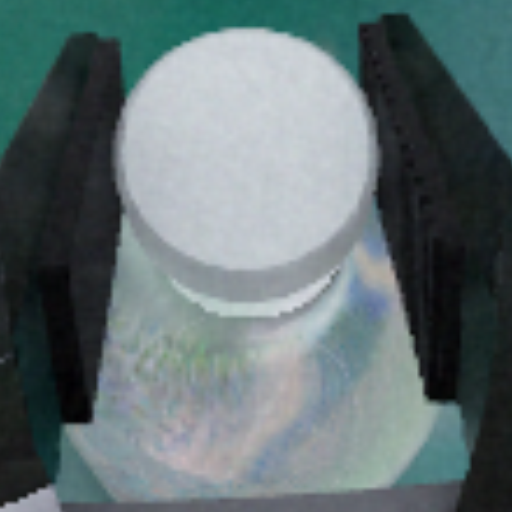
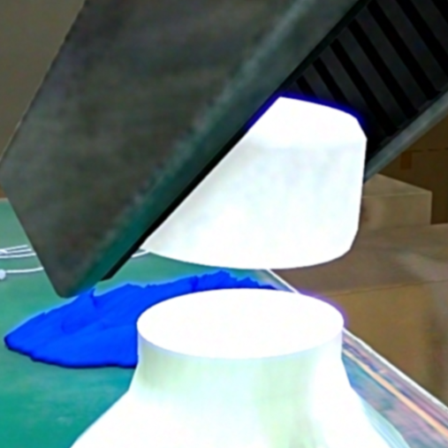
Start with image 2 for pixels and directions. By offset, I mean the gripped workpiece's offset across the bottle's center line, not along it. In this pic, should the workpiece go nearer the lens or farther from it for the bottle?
Nearer
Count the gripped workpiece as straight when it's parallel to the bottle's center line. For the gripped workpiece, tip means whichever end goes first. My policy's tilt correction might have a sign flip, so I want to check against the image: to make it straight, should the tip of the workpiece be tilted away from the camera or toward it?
The tip should be tilted toward the camera.
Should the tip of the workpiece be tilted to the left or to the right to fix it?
The tip should be tilted to the right.
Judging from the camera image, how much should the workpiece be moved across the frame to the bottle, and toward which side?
1.1 mm toward the right
